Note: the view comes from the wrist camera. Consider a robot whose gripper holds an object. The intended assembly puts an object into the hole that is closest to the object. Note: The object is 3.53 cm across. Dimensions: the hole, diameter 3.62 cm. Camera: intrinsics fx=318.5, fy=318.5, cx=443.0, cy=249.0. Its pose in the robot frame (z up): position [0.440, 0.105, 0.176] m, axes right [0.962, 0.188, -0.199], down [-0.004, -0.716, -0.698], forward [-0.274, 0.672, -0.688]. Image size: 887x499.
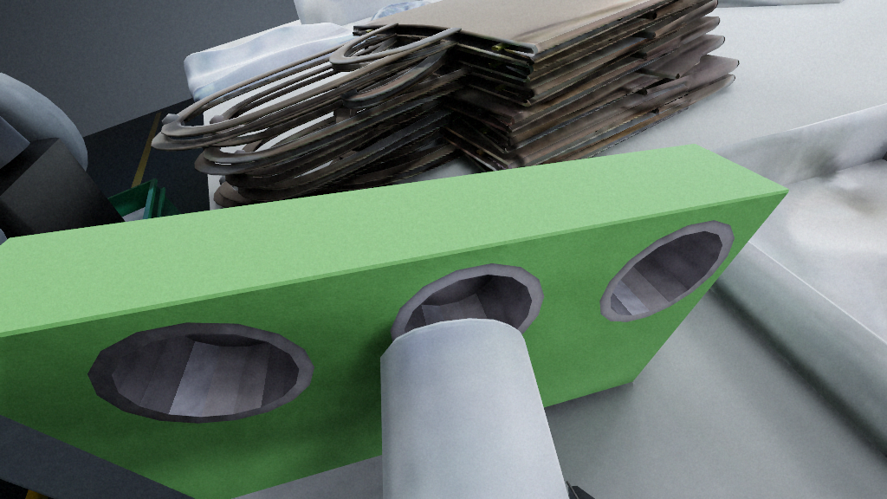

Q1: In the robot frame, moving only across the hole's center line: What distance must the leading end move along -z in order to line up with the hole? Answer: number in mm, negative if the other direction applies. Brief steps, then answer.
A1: Move right ≈ 6.4 mm, along [0.90, 0.44, 0.02]
Move farther from the camera ≈ 3.5 mm, along [0.02, 0.01, -1.00]
z: 6.4 × 0.02 + 3.5 × -1.0 = -3.4 mm
Answer: 3.4
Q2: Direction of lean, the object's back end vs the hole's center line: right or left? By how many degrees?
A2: Left, 10°
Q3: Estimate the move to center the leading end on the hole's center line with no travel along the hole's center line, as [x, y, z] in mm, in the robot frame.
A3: [5.9, 2.9, -3.3]
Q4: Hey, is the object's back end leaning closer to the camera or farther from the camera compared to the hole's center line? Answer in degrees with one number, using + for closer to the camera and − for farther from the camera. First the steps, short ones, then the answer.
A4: If it were straight, the object would be seen about 60° from end-on
It's seen about 72° from end-on
Its back end leans 72 - 60 = 12° farther from the camera, so its leading end points closer to the camera
Answer: -12
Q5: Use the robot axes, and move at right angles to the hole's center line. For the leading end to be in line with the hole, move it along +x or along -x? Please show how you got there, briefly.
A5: Move right ≈ 6.4 mm, along [0.90, 0.44, 0.02]
Move farther from the camera ≈ 3.5 mm, along [0.02, 0.01, -1.00]
x: 6.4 × 0.9 + 3.5 × 0.02 = 5.8 mm
Answer: +x
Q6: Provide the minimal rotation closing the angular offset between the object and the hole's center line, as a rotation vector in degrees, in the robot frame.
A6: [-11, -5, 9]
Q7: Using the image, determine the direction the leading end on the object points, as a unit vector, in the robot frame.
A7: [-0.28, 0.94, 0.21]
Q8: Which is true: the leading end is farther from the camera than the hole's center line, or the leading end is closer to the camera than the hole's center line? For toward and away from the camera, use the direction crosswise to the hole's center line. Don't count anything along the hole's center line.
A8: Closer
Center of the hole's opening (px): x=470, y=322
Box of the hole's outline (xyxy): [405, 275, 532, 359]
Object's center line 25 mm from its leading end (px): x=469, y=459
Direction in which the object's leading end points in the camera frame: [-0.13, -0.82, 0.56]
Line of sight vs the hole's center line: 57°
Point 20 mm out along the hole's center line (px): x=497, y=391
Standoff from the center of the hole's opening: 6.3 mm
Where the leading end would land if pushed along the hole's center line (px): x=445, y=323
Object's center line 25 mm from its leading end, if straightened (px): x=486, y=451
